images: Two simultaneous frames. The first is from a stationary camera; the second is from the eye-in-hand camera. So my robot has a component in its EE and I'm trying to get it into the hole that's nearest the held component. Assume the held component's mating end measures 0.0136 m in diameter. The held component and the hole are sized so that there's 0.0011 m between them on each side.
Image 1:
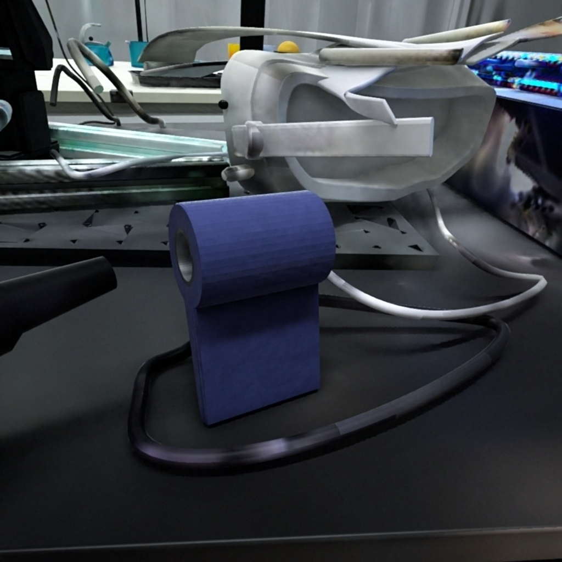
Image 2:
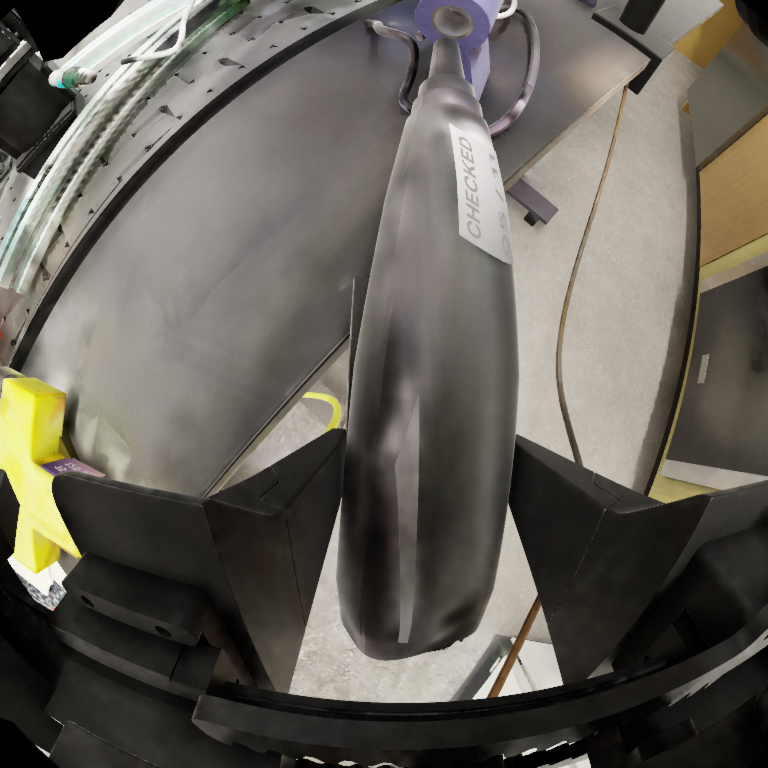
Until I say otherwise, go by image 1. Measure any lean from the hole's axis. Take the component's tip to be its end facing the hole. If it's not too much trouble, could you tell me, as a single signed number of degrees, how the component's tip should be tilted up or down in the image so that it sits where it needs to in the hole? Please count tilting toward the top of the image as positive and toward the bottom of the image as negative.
-12°

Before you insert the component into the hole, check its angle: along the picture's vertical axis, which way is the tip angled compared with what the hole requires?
Up

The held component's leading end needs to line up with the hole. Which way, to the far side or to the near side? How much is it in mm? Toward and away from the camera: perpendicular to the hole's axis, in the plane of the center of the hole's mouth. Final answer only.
Far side, 2.9 mm

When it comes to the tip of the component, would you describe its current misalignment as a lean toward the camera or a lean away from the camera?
Away
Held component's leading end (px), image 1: [108, 272]
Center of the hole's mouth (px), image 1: [183, 256]
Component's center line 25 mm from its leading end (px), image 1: [16, 307]
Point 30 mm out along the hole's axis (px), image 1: [81, 272]
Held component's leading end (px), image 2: [446, 46]
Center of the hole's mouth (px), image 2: [451, 22]
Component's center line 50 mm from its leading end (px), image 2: [446, 134]
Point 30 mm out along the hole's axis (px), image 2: [433, 52]
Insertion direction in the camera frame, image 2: [0.33, -0.94, 0.05]
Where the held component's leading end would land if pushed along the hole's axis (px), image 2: [459, 23]
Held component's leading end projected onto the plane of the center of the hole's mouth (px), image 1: [187, 260]

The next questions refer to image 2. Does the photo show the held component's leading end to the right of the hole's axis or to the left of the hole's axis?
Right
